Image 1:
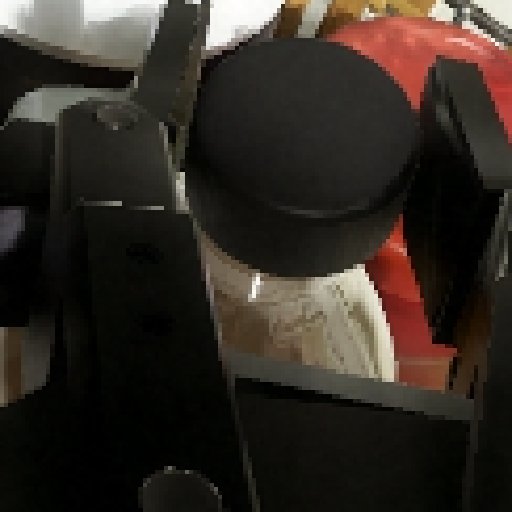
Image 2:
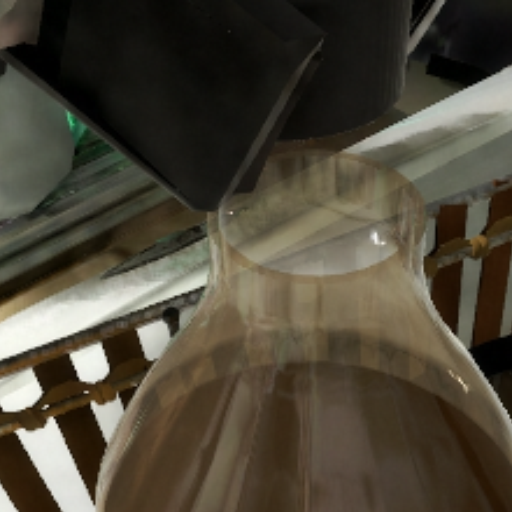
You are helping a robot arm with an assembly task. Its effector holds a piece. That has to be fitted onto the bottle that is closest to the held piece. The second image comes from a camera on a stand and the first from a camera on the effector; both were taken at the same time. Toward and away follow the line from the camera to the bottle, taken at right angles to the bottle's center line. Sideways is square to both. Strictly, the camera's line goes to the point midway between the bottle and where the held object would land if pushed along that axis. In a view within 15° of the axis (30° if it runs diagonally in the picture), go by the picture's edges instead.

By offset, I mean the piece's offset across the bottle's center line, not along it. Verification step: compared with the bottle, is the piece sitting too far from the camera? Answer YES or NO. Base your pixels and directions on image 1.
NO
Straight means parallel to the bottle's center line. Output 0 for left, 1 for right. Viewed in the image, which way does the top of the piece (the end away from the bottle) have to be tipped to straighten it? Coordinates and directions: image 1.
1
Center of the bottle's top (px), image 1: [273, 198]
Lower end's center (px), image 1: [293, 180]
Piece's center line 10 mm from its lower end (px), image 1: [306, 136]
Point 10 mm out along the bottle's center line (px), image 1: [292, 160]
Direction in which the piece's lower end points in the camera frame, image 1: [-0.15, 0.71, 0.69]
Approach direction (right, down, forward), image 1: [-0.25, 0.68, 0.69]
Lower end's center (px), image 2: [266, 77]
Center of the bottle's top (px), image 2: [316, 211]
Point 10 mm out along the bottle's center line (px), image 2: [318, 135]
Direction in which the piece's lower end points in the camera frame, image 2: [0.00, 0.73, 0.68]
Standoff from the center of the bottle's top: 15 mm
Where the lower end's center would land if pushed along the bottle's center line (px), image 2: [269, 192]
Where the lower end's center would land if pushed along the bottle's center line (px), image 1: [264, 238]
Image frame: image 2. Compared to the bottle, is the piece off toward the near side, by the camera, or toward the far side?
Toward the far side, 4 mm.
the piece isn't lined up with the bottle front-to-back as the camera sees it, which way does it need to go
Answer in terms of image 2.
forward, toward the camera
